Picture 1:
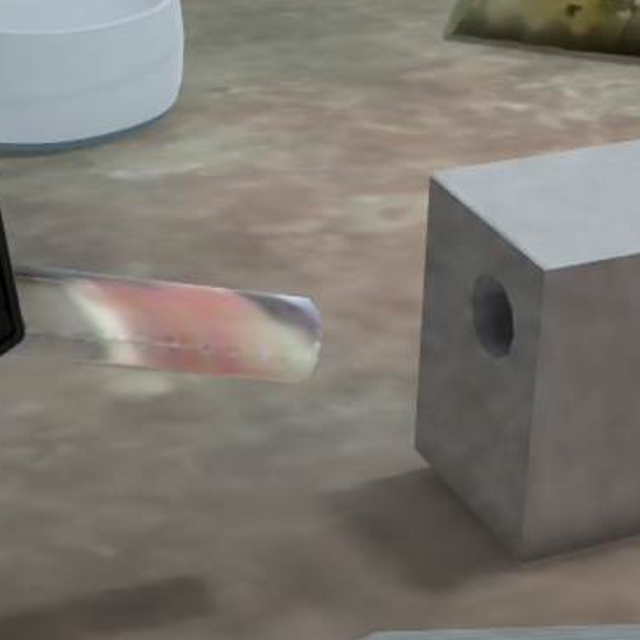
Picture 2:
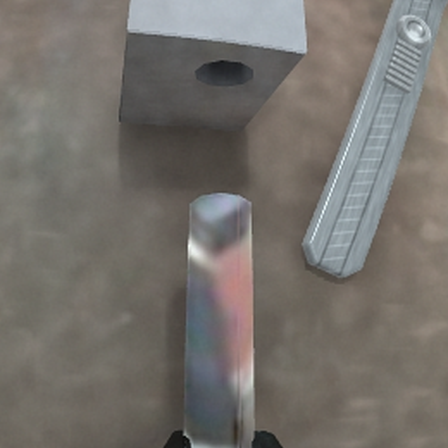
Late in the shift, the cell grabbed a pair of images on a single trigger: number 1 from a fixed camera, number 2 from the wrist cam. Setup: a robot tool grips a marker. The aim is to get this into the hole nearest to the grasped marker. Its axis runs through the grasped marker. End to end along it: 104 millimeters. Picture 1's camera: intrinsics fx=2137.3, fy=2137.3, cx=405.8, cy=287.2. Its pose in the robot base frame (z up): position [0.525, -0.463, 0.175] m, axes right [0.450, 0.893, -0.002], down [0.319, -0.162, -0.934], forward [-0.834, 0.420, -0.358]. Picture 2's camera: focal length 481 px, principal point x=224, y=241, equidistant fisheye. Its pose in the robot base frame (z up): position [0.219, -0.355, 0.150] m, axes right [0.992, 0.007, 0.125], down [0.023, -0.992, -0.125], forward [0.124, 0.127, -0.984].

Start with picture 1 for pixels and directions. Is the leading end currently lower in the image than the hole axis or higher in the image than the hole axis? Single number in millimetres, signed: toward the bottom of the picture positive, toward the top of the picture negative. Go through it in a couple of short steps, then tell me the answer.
Leading end at x=302, y=341, hole at x=492, y=316
Gap along the axis ≈ 34.7 mm
Pushed straight in, it lands at x=490, y=305
Its miss has a component of 10.8 px toward the top of the picture
Scale that way ≈ 5.93 px/mm
Offset = 10.8 / 5.93 = 1.8 mm
Answer: -1.8
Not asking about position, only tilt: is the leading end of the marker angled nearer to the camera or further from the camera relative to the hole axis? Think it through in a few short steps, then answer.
If it were straight, the marker would be seen about 68° from end-on
It's seen about 64° from end-on
Its back end leans 68 - 64 = 4° nearer to the camera, so its leading end points further from the camera
Answer: further
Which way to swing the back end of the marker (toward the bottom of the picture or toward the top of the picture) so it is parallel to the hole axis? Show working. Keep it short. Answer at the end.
Leading end at x=302, y=341
30 mm back along its center line: x=128, y=323
If it were straight, that would be at x=126, y=374
The difference has a component of 49.8 px toward the top of the picture
At about 6.43 px/mm, that's 49.8 / 6.43 = 7.7 mm
Its back end leans asin(7.7 / 30) = 15° that way, so its leading end points toward the bottom of the picture
Answer: down
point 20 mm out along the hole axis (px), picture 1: x=385, y=336
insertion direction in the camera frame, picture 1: [0.89, -0.16, 0.42]
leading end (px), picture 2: x=220, y=207
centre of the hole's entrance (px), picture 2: x=224, y=74
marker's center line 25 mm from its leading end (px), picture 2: x=220, y=314
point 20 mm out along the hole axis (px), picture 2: x=223, y=148
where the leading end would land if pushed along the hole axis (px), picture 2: x=222, y=71
